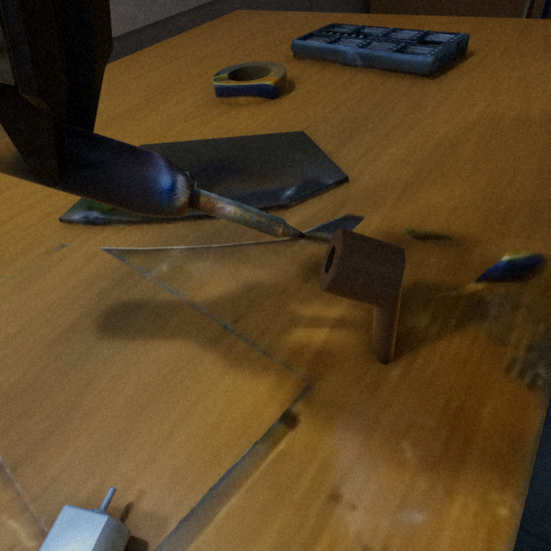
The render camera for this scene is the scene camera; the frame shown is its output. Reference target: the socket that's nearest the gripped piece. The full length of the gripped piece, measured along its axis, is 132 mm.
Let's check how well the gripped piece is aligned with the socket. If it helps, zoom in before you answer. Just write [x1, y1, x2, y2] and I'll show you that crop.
[220, 170, 380, 330]
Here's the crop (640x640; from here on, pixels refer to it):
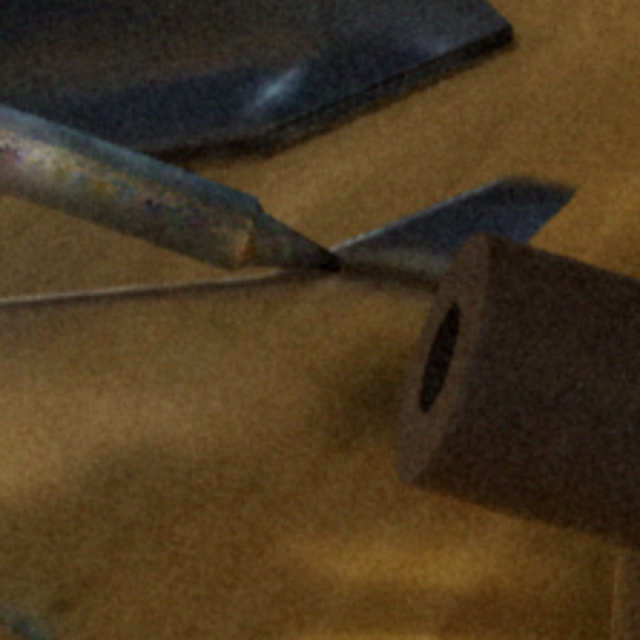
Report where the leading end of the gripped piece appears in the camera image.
(345, 267)
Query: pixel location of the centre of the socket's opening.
(439, 358)
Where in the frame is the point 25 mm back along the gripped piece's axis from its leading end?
(61, 181)
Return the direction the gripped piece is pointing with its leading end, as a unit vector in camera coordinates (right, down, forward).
[0.95, 0.28, 0.11]
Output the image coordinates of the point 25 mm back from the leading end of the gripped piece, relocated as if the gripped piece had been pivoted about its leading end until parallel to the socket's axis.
(61, 181)
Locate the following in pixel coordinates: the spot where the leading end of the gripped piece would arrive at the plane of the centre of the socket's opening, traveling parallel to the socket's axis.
(440, 296)
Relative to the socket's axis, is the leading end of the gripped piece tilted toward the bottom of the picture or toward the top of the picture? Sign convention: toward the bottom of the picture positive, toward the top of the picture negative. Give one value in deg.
0
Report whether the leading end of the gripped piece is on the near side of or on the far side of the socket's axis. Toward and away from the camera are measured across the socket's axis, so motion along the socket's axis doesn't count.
far side
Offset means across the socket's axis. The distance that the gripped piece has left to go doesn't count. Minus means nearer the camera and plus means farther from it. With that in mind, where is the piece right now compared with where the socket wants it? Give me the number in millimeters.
+7.3 mm
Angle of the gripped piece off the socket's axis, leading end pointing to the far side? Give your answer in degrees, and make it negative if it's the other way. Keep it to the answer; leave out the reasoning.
0
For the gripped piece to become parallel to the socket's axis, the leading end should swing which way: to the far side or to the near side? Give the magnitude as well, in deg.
0 deg
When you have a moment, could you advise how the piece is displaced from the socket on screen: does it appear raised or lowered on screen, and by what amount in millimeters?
Raised, 5.0 mm
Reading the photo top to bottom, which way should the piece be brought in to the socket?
Toward the bottom
